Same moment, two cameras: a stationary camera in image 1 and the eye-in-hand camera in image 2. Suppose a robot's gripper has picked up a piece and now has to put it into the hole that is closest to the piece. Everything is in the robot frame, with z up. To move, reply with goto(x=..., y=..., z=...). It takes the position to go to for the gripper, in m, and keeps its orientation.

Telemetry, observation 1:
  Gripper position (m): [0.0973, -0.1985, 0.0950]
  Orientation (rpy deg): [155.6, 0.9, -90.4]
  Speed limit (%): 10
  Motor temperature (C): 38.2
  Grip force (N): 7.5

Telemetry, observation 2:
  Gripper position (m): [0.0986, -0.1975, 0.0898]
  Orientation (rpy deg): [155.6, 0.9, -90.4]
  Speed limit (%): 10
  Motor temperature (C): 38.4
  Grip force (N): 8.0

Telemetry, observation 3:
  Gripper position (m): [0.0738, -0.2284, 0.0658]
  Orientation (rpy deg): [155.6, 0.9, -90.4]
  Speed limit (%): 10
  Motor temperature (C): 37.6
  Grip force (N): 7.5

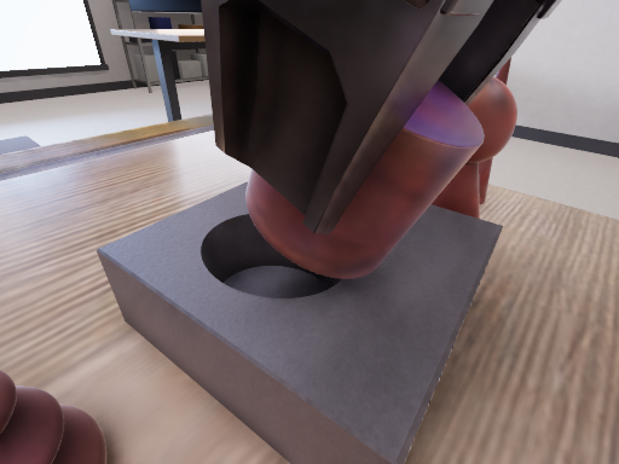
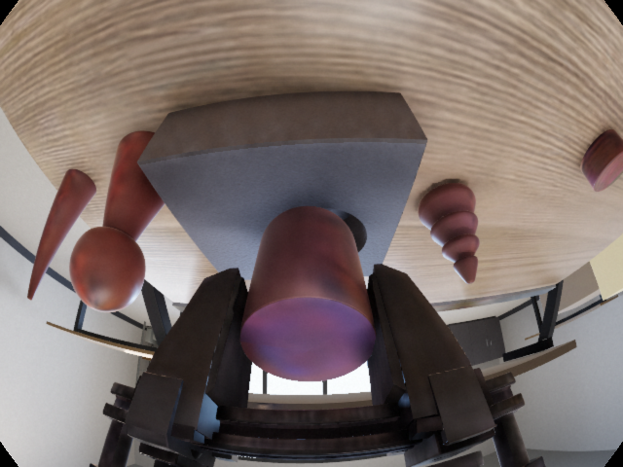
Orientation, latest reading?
[155.6, 0.9, -90.4]

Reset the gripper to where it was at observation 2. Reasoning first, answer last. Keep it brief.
Now at [0.0738, -0.2284, 0.0658]
Move by [0.0248, 0.0309, 0.0240]
x: 0.0738 + 0.0248 = 0.0986
y: -0.2284 + 0.0309 = -0.1975
z: 0.0658 + 0.0240 = 0.0898
=> goto(x=0.0986, y=-0.1975, z=0.0898)

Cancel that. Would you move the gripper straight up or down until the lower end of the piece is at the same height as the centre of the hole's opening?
goto(x=0.0738, y=-0.2284, z=0.0540)
